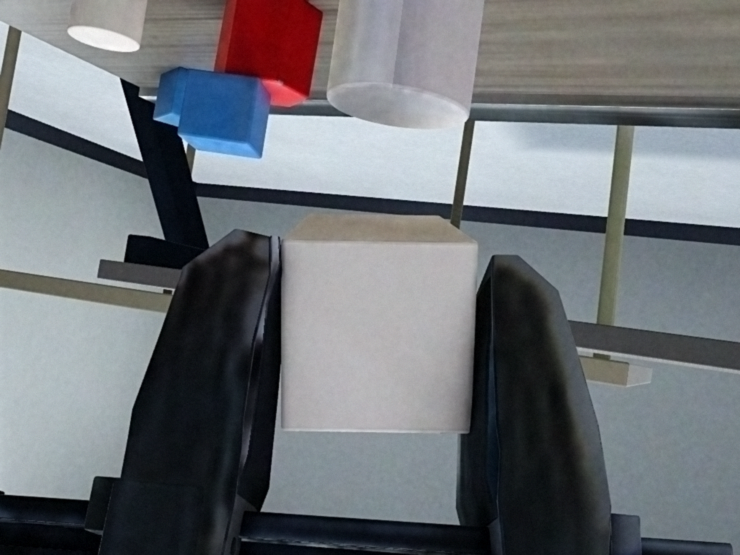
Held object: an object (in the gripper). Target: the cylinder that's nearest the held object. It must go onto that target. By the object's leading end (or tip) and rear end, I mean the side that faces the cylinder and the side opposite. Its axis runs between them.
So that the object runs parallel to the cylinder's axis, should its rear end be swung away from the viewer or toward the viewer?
toward

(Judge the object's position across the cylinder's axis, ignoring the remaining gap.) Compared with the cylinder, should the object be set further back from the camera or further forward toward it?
Further back

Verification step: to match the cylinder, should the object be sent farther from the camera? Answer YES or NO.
YES

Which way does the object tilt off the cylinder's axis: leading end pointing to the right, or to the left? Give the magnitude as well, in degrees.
left, 7 deg

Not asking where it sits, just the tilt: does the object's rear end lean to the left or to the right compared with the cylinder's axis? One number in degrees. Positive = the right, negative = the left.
+7

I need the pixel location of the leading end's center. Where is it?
(376, 224)

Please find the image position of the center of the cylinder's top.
(396, 111)

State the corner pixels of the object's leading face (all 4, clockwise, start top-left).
(280, 239), (308, 213), (439, 215), (479, 242)

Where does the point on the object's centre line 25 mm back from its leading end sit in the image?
(374, 358)

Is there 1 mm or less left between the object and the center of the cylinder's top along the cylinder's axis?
no

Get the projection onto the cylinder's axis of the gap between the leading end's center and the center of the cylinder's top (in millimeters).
26.2 mm

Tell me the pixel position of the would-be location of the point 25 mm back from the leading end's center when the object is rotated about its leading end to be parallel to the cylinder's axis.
(356, 360)

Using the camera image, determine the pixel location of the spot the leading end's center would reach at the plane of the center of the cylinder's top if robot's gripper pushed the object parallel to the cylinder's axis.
(397, 85)
